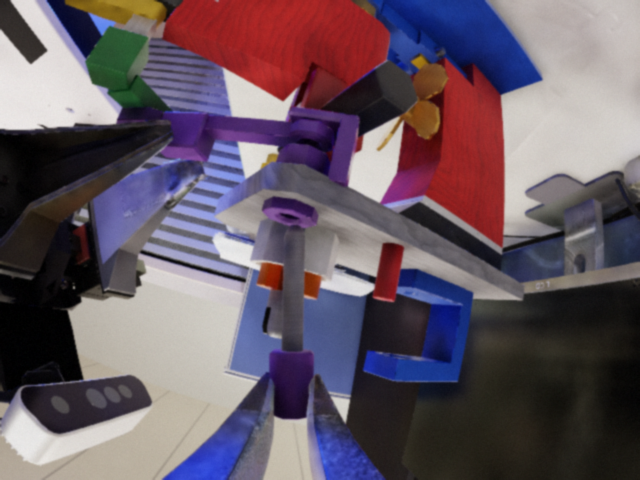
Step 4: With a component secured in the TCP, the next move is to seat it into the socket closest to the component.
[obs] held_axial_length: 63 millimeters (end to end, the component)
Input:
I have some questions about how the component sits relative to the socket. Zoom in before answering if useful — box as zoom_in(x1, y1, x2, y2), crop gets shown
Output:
zoom_in(210, 180, 330, 300)
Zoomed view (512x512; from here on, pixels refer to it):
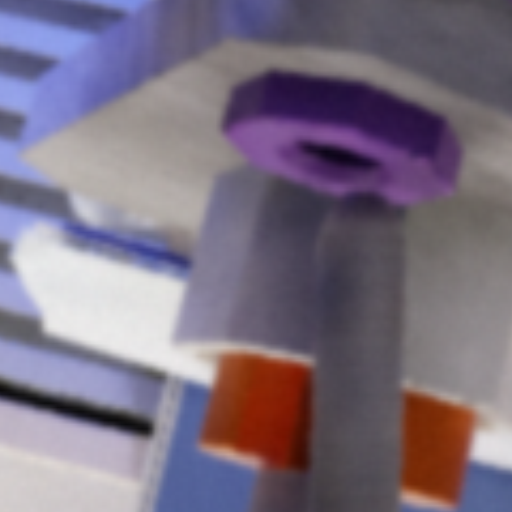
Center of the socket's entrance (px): (336, 164)
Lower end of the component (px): (363, 196)
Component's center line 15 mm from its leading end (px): (357, 385)
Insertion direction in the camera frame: [0.22, -0.95, 0.23]
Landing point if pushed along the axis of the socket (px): (370, 170)
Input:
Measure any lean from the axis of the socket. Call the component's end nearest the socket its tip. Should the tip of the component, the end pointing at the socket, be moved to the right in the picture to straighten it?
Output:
Yes
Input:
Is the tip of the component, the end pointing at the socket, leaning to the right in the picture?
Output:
No
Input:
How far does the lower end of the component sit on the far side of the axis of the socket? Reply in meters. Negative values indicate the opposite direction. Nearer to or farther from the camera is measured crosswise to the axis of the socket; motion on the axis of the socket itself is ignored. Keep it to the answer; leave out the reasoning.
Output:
-0.0009
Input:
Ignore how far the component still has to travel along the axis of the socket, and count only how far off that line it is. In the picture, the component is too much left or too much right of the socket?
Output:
Too much right
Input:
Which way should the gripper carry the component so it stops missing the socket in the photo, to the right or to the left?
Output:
It should carry it to the left.
